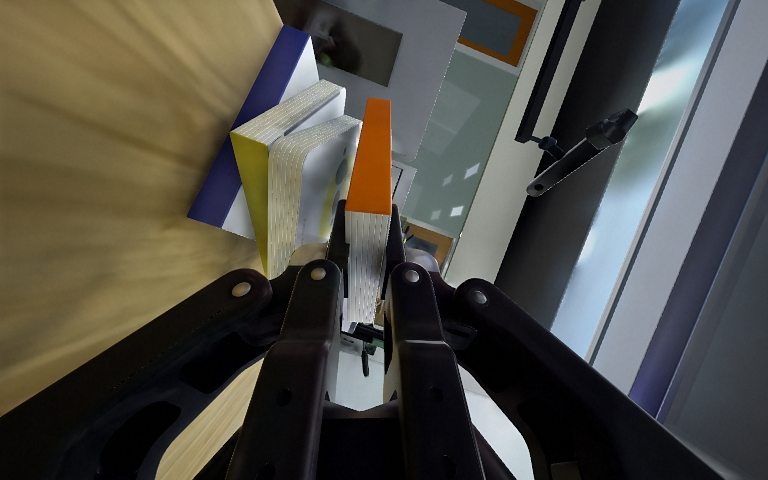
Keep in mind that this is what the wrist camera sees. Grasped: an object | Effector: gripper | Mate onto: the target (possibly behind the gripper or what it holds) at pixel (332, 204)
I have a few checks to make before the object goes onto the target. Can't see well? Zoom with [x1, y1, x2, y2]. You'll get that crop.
[150, 30, 590, 470]
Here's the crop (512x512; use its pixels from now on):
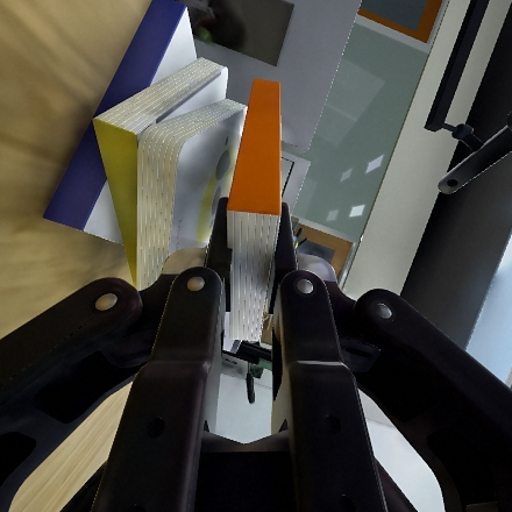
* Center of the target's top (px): x=212, y=203
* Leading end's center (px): x=240, y=210
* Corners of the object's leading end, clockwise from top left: x=251, y=78, x=246, y=212, x=229, y=343, x=221, y=207
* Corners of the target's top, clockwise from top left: x=180, y=145, x=251, y=104, x=223, y=224, x=164, y=326
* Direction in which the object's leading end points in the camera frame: [-0.99, -0.08, -0.06]
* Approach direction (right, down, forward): [-0.95, -0.32, -0.06]
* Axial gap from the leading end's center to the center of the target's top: 16.7 mm
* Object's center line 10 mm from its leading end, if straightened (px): x=259, y=217
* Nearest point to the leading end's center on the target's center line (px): x=241, y=213
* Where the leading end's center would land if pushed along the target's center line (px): x=208, y=199
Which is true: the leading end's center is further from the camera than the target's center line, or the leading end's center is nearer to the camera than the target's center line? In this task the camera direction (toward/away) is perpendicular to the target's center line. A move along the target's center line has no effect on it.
Nearer
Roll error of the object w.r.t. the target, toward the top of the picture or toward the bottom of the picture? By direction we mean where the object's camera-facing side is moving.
Down
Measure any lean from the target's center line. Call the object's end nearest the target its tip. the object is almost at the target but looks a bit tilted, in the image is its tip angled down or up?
its tip is angled down.
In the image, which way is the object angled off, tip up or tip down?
Tip down
